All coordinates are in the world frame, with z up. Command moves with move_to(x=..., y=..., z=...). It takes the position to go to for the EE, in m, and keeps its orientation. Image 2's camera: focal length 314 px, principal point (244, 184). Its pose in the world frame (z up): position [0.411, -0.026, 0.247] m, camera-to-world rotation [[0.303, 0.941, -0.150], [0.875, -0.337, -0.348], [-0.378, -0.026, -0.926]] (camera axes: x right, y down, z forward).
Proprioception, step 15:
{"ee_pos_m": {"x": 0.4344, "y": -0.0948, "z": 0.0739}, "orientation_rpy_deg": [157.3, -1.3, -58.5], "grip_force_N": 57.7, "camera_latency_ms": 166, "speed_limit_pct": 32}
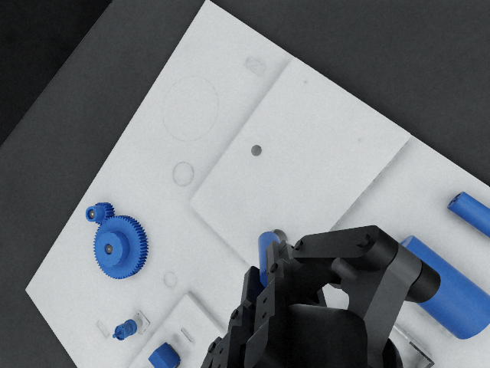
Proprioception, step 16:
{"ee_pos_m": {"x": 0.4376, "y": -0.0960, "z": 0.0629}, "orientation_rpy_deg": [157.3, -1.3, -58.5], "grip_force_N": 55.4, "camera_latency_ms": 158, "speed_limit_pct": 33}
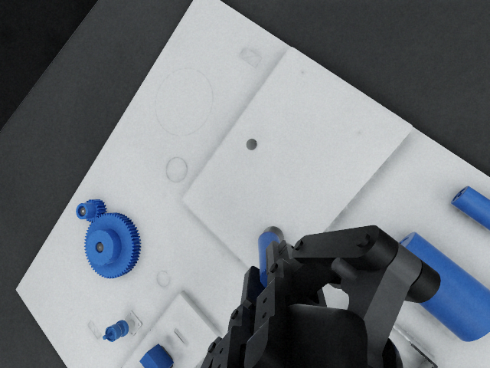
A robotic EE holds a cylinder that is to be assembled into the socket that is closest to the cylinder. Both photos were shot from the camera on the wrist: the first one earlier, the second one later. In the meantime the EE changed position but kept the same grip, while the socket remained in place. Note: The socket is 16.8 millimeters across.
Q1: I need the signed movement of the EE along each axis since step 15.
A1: {"x": 0.0032, "y": -0.0012, "z": -0.0110}
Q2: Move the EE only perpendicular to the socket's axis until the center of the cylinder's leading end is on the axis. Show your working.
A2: Now at {"x": 0.4376, "y": -0.0960, "z": 0.0629}
Move by {"x": -0.0015, "y": 0.0025, "z": 0.0000}
x: 0.4376 - 0.0015 = 0.4361
y: -0.0960 + 0.0025 = -0.0935
z: 0.0629 + 0.0000 = 0.0629
=> move_to(x=0.4361, y=-0.0935, z=0.0629)
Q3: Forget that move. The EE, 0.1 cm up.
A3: move_to(x=0.4376, y=-0.0960, z=0.0639)
